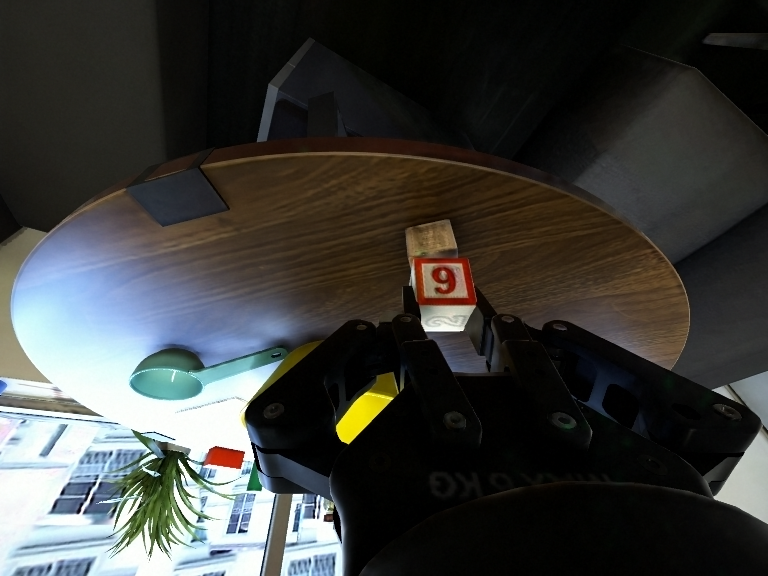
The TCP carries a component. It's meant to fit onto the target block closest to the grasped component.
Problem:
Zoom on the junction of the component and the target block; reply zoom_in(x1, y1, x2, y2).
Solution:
zoom_in(370, 190, 500, 320)
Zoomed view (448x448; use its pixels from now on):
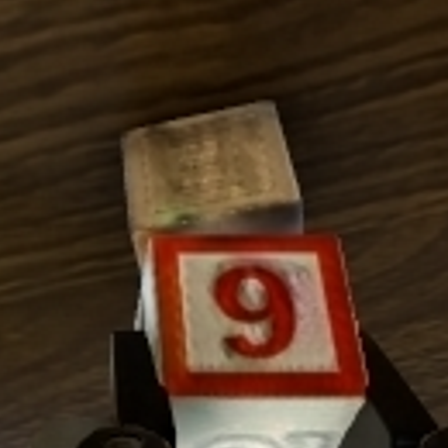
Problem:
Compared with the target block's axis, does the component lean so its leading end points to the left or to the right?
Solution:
right
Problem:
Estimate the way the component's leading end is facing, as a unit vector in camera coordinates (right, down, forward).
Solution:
[0.00, -0.84, 0.54]
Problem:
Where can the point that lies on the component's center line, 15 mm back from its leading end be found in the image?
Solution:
[237, 365]
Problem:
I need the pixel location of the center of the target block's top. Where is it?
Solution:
[225, 276]
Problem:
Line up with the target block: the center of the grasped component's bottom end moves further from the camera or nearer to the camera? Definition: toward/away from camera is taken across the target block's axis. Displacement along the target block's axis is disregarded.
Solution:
further
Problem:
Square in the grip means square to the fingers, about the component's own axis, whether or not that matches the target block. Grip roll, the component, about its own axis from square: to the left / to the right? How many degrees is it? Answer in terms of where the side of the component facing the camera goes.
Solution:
1° right
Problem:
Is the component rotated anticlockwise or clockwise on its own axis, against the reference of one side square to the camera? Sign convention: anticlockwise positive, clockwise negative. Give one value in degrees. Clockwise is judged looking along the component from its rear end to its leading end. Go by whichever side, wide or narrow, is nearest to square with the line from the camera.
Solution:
-13
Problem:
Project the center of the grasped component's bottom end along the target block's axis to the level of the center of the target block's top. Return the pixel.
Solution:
[223, 259]
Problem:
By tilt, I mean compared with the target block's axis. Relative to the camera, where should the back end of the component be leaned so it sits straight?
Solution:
Toward the camera
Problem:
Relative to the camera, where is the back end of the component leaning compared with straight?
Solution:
Away from the camera
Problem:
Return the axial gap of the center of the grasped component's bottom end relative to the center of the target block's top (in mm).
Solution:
7.0
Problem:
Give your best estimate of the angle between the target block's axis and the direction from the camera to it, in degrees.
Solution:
46
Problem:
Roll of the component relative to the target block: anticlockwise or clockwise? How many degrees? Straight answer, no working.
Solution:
16° clockwise
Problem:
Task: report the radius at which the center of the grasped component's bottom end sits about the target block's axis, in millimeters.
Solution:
4.2
